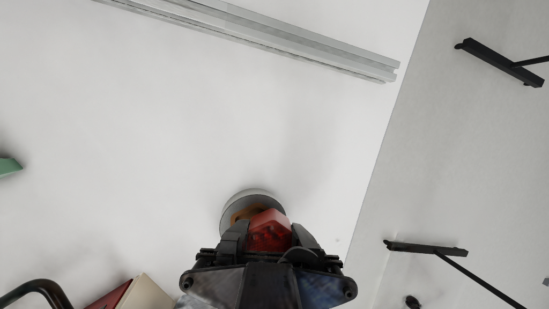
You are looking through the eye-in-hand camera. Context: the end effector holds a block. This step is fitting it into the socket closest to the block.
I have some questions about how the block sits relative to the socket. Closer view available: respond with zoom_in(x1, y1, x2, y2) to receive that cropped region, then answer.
zoom_in(200, 130, 320, 250)
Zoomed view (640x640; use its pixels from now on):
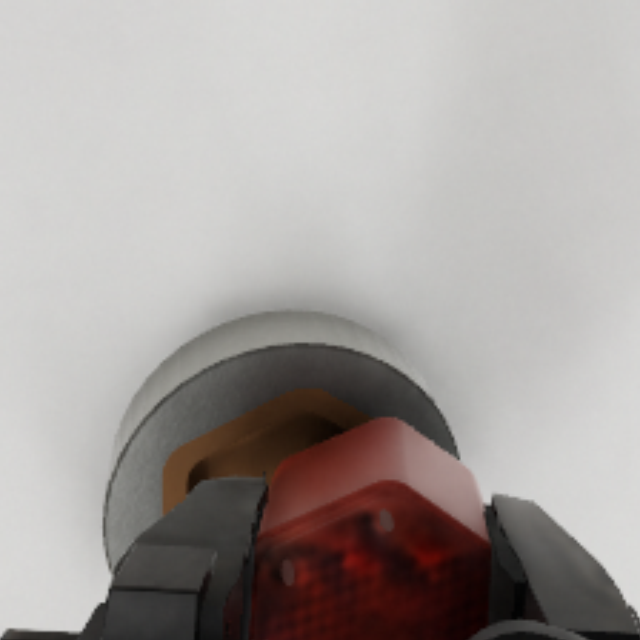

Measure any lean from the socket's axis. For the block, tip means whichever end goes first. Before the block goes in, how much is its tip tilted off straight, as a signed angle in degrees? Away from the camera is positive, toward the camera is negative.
+16°

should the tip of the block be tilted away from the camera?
no
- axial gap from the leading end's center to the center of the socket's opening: 9.8 mm
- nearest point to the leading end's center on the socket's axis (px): [296, 543]
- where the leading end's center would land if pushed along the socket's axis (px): [364, 496]
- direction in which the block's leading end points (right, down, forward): [-0.02, 0.04, 1.00]
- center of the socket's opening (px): [290, 513]

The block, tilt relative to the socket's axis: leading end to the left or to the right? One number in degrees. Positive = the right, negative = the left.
8

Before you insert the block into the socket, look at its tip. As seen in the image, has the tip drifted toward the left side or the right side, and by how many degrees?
The right side, 8 degrees
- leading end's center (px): [373, 525]
